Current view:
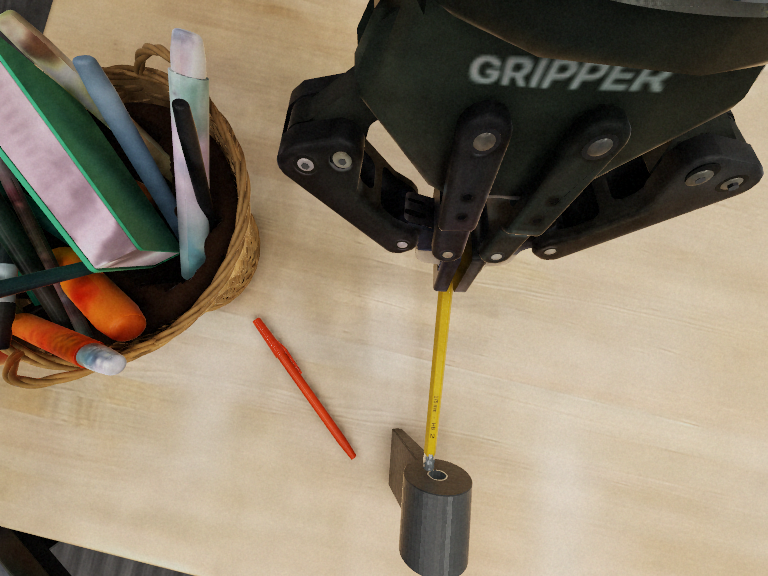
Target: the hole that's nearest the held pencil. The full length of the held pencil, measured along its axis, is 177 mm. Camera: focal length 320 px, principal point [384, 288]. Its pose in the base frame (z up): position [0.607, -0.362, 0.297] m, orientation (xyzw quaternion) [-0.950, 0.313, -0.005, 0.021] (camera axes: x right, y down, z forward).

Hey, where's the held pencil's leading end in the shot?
[428, 466]

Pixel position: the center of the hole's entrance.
[437, 474]

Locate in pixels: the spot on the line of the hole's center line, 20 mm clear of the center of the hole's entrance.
[439, 444]

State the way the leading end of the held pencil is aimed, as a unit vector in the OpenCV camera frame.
[-0.03, 0.95, 0.32]

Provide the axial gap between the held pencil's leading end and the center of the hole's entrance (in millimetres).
5

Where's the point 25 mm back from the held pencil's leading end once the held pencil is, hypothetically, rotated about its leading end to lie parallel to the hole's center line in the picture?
[430, 428]

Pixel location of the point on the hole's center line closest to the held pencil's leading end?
[437, 467]

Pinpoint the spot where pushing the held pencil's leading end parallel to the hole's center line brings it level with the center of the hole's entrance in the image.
[428, 473]

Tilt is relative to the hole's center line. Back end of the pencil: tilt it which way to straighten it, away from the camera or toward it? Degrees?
Away from the camera, 21°

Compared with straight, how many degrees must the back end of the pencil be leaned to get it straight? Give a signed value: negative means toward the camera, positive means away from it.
+21°

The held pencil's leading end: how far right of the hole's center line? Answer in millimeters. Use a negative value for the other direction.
-6

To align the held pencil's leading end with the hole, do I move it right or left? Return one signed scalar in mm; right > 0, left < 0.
6

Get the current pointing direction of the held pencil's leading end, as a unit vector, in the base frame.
[-0.58, -0.73, -0.36]

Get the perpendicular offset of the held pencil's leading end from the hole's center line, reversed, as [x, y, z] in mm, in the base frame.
[4.7, -4.0, 0.9]

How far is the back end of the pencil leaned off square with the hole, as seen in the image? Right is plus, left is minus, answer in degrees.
2°

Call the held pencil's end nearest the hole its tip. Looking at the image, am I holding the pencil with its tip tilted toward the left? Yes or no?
Yes

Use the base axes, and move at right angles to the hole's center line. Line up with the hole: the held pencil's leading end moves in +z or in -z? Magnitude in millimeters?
1 mm +z
